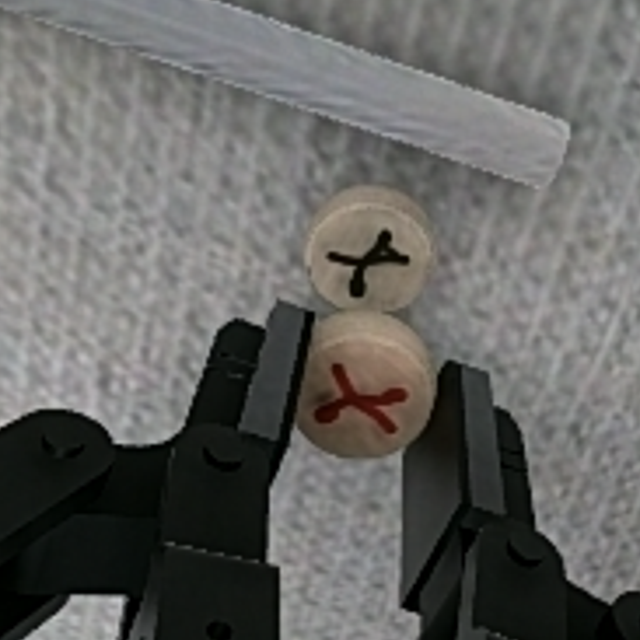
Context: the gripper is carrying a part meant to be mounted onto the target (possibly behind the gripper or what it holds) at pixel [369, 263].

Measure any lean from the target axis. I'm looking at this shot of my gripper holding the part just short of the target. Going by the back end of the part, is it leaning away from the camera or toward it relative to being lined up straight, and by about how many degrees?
Toward the camera, 5°

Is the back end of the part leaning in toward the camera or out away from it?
toward

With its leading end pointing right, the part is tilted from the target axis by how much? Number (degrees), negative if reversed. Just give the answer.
-1

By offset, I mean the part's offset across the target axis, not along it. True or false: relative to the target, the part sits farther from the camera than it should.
True

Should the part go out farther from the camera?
No

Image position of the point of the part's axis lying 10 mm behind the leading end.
(360, 398)

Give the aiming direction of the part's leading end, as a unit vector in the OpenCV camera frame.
[0.00, -0.43, 0.90]

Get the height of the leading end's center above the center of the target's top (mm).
23.2 mm

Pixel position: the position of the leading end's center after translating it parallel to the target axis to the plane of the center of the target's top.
(367, 303)

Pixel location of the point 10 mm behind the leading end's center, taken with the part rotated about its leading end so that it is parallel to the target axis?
(358, 403)
